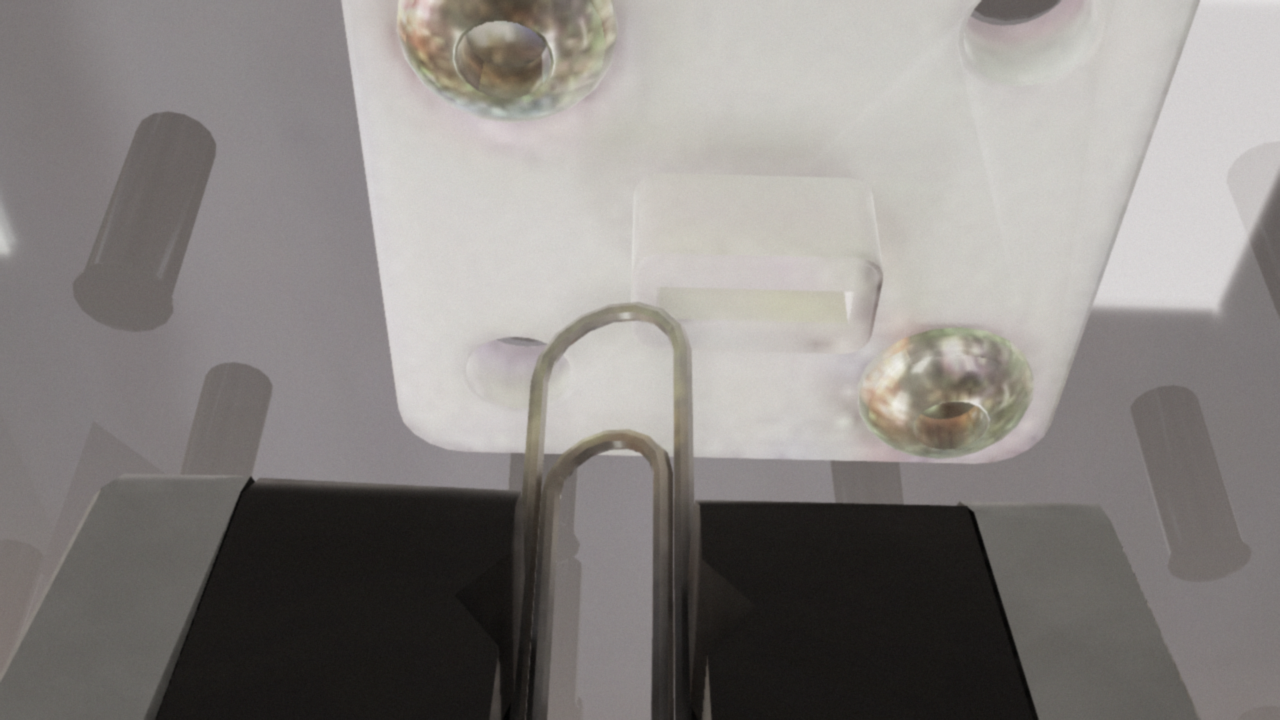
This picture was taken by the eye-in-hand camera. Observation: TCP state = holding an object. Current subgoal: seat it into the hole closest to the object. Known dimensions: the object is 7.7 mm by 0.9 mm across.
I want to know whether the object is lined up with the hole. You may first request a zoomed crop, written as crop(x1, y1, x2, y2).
crop(240, 10, 950, 720)
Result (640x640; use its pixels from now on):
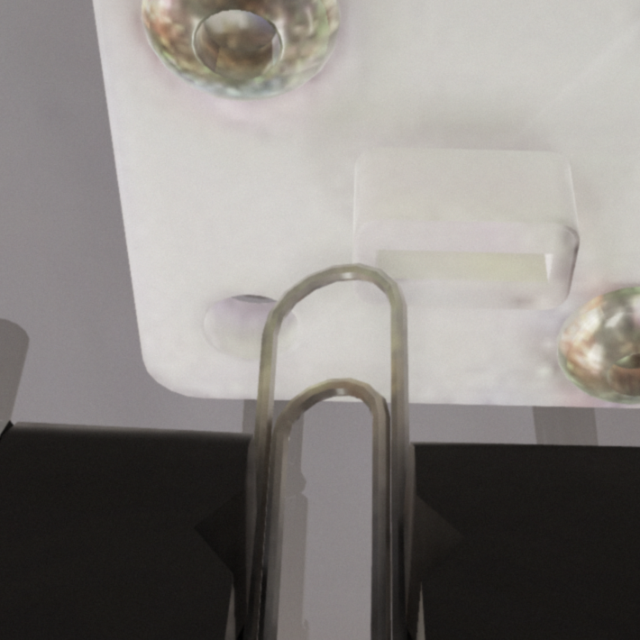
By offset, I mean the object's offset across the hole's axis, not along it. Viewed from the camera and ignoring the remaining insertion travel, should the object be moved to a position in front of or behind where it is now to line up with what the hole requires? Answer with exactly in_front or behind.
behind
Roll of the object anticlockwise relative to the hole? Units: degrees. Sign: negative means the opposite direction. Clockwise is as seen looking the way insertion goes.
19.9
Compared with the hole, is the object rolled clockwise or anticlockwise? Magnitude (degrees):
anticlockwise, 19.9 degrees
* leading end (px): (335, 267)
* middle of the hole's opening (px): (464, 267)
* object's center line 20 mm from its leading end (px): (324, 608)
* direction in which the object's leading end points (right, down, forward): [0.01, -0.74, 0.67]
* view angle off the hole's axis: 45.7 degrees
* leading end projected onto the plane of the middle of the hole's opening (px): (337, 218)
